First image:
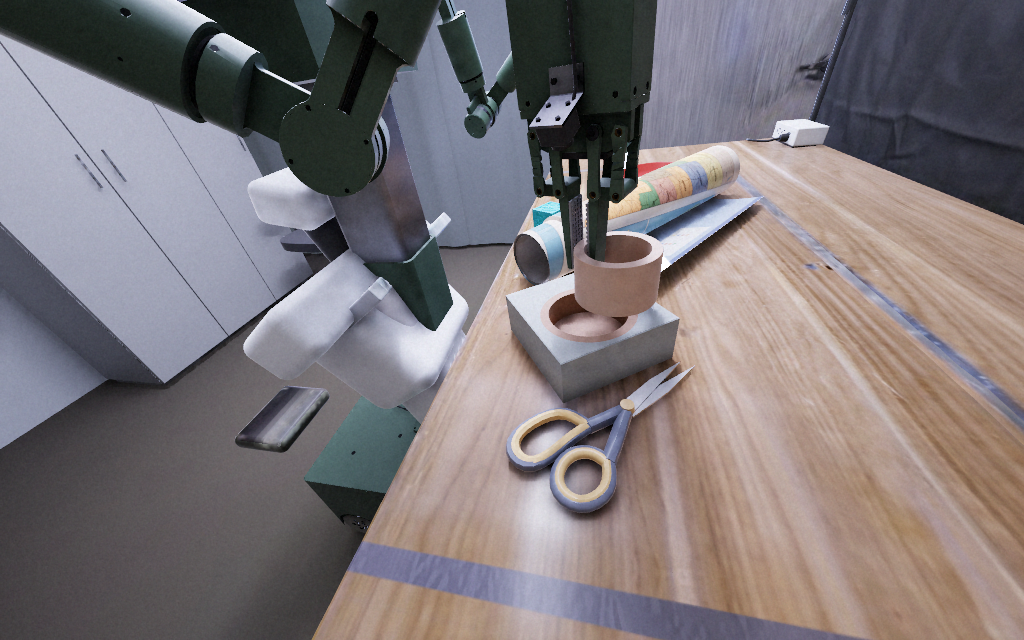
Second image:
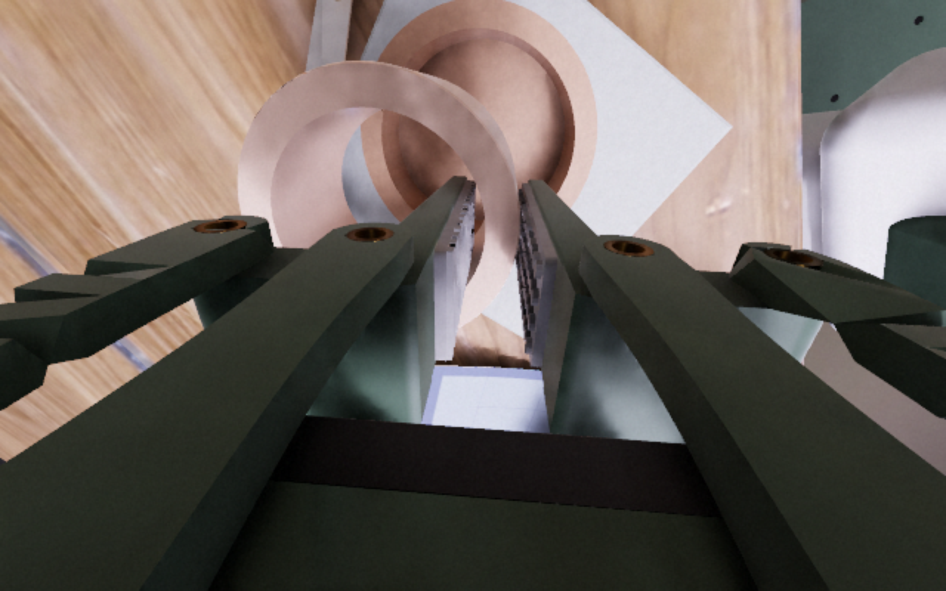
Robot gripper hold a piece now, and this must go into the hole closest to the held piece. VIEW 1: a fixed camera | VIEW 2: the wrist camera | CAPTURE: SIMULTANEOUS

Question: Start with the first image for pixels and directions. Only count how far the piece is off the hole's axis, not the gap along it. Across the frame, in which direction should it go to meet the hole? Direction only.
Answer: left
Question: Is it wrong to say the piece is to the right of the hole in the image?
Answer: No
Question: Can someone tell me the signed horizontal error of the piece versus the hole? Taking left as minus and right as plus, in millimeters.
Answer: +26.4 mm
